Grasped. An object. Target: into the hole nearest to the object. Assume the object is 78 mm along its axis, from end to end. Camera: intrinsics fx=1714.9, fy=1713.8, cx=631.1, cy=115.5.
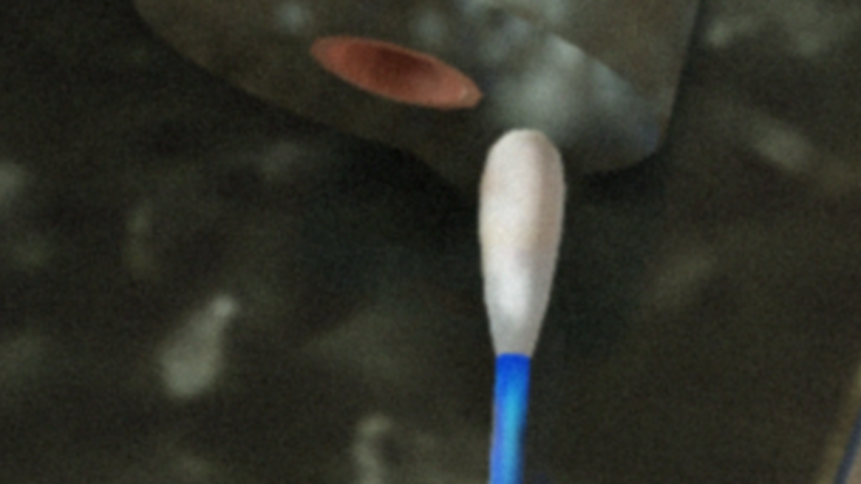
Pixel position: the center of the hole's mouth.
[396, 73]

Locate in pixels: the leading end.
[525, 132]

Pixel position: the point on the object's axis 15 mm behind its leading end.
[515, 335]

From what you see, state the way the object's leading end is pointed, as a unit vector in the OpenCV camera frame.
[0.02, -0.92, 0.40]

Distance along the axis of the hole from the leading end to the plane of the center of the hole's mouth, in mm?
0.7 mm

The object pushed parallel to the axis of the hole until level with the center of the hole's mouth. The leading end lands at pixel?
[528, 123]

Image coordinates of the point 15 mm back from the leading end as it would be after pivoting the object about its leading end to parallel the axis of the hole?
[469, 334]

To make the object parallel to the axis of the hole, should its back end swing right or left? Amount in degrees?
11.3° left

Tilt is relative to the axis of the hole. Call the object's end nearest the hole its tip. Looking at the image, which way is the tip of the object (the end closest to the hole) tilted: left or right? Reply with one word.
left

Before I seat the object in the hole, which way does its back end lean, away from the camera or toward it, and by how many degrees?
Toward the camera, by 6.9 degrees.

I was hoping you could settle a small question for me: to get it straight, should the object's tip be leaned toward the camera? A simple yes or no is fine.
Yes

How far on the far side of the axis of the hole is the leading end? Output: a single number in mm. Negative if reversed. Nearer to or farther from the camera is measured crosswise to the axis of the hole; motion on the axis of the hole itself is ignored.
+2.4

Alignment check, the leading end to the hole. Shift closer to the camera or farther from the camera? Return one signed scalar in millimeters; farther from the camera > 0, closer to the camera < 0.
-2.4
